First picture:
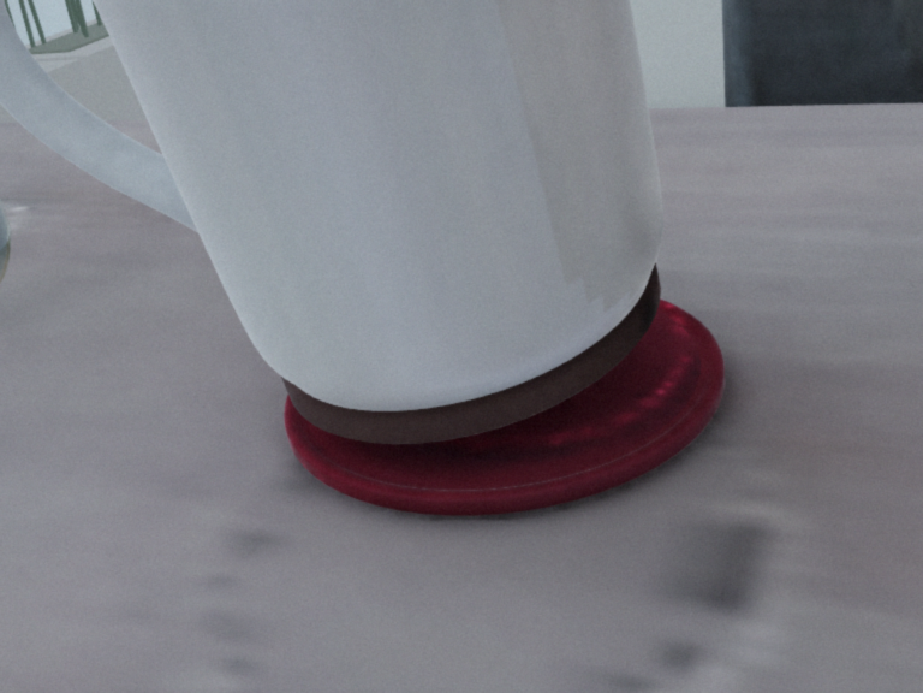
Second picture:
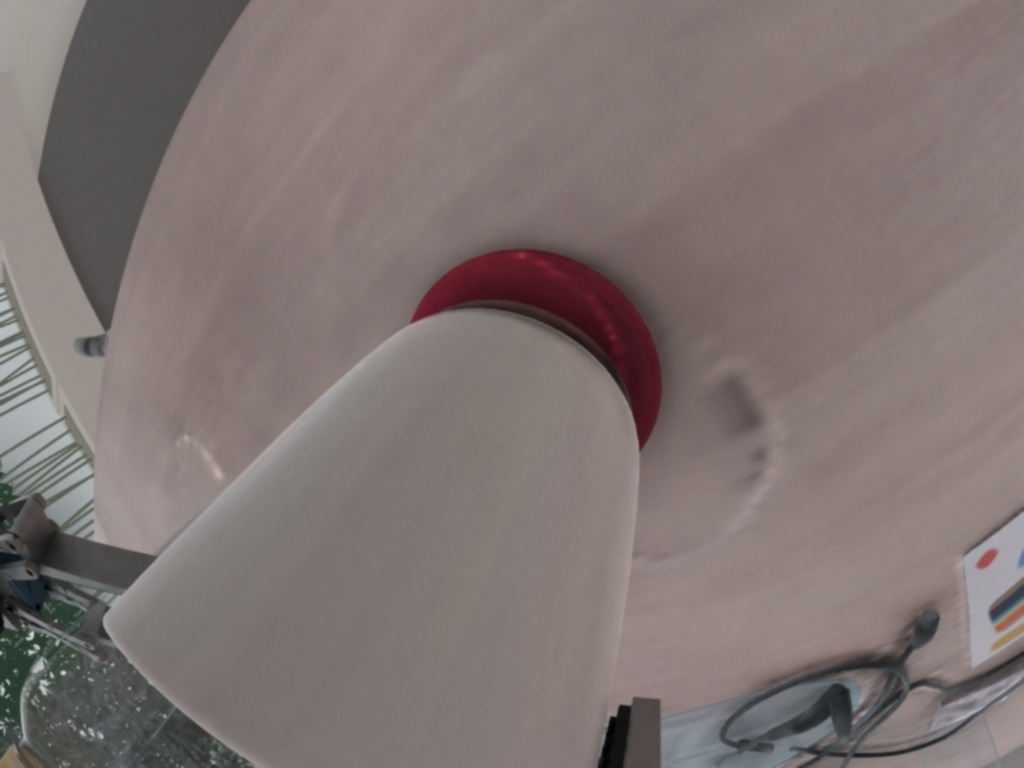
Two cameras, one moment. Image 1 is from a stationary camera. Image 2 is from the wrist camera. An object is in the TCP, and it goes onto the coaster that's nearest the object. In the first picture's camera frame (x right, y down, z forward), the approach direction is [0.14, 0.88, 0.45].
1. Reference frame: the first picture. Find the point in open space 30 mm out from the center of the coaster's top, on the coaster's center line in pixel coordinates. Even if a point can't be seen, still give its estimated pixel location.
(480, 232)
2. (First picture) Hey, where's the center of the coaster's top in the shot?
(499, 370)
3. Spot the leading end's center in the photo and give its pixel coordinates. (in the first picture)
(470, 327)
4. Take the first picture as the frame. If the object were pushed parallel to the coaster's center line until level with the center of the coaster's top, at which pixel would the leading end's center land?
(477, 374)
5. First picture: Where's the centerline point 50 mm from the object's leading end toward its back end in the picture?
(393, 88)
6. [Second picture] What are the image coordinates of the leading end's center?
(509, 413)
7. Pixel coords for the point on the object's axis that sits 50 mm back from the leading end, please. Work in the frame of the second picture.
(445, 539)
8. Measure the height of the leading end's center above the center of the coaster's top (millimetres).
10.6 mm
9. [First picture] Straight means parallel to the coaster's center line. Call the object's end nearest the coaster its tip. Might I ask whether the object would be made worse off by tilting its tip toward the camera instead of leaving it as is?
No
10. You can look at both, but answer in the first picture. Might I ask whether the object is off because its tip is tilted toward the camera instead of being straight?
No
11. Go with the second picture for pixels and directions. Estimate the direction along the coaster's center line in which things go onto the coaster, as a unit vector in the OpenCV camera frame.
[0.29, -0.40, 0.87]
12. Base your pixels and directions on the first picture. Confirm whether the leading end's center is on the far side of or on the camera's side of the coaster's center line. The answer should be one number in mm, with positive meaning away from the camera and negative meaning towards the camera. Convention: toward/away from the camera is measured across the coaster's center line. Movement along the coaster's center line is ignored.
-0.2
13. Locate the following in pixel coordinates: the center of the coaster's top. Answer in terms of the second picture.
(523, 387)
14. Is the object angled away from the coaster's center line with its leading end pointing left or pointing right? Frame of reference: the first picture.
Right
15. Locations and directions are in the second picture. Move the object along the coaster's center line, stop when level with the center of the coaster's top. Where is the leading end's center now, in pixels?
(518, 398)
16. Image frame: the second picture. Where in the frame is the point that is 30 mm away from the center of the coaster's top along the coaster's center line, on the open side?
(493, 433)
